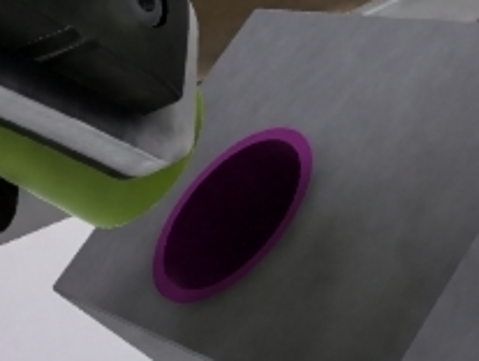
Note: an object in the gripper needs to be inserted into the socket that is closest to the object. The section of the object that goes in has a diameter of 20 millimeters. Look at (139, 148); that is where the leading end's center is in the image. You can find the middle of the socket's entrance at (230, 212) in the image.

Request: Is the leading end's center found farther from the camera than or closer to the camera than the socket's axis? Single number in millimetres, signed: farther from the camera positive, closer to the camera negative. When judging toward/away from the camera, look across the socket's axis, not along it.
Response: -2
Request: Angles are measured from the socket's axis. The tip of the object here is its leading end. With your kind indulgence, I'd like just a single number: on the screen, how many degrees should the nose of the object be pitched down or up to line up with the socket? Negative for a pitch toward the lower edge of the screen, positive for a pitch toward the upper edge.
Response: -7°
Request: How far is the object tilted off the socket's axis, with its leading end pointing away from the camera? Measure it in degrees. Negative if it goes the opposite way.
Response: 9
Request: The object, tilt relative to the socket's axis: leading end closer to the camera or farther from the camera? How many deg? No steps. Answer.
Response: 9° farther
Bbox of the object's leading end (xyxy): [75, 71, 205, 229]
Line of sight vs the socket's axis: 61°
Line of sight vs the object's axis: 57°
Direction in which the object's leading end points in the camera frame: [0.55, 0.49, 0.68]
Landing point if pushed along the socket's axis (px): (230, 222)
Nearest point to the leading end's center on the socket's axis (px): (139, 137)
